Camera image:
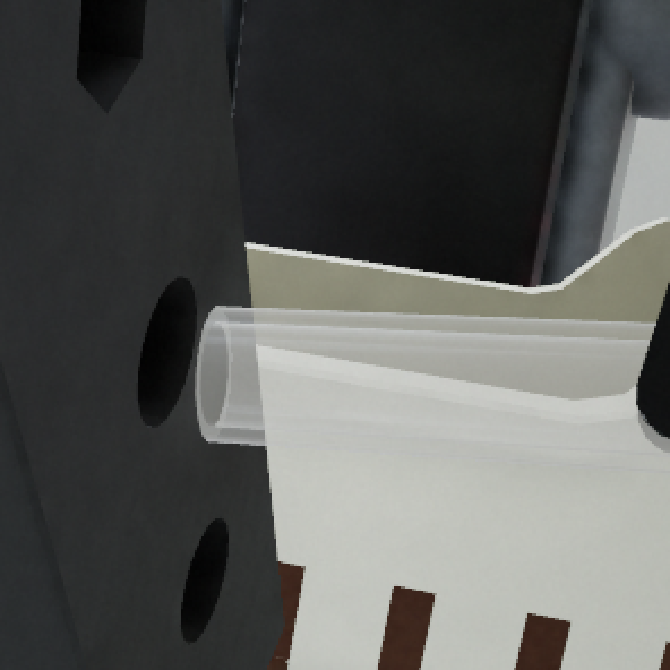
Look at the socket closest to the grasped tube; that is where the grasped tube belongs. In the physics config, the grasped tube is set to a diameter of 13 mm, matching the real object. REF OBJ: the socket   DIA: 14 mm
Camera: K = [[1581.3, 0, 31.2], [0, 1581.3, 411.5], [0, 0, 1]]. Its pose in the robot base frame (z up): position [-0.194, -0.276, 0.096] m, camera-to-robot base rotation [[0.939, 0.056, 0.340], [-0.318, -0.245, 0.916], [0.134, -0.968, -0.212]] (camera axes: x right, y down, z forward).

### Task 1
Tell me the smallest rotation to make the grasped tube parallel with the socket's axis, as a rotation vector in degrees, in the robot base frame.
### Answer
[6, 6, -3]
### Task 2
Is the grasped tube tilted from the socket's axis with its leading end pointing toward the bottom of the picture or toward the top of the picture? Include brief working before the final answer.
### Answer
Leading end at [214, 374]
30 mm back along its center line: [544, 392]
If it were straight, that would be at [535, 443]
The difference has a component of 51.7 px toward the top of the picture
At about 11.38 px/mm, that's 51.7 / 11.38 = 4.5 mm
Its rear end leans asin(4.5 / 30) = 9° that way, so its leading end points toward the bottom of the picture
Answer: down
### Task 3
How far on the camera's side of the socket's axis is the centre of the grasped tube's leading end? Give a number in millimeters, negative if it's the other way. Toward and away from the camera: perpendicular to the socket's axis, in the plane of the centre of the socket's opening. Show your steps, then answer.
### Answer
Leading end at [214, 374], socket at [168, 352]
Gap along the axis ≈ 1.8 mm
Pushed straight in, it lands at [196, 370]
Its miss has a component of 32.0 px further from the camera
Scale that way ≈ 3.42 px/mm
Offset = 32.0 / 3.42 = 9.4 mm
Answer: -9.4
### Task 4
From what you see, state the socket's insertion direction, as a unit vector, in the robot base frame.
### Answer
[-0.71, 0.70, 0.00]
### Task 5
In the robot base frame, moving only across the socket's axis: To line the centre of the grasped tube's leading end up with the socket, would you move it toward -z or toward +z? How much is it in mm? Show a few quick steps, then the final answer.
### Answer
Move toward the bottom of the picture ≈ -1.1 mm, along [-0.12, -0.13, -0.98]
Move further from the camera ≈ -9.4 mm, along [0.69, 0.70, -0.18]
z: -1.1 × -0.98 + -9.4 × -0.18 = 2.8 mm
Answer: 2.8 mm +z
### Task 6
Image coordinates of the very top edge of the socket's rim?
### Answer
[184, 276]
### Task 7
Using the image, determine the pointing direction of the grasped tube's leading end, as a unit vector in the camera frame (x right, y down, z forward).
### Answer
[-0.93, -0.06, 0.37]
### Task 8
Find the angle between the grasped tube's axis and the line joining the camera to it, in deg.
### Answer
75
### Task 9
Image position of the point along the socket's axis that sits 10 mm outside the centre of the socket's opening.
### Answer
[273, 375]
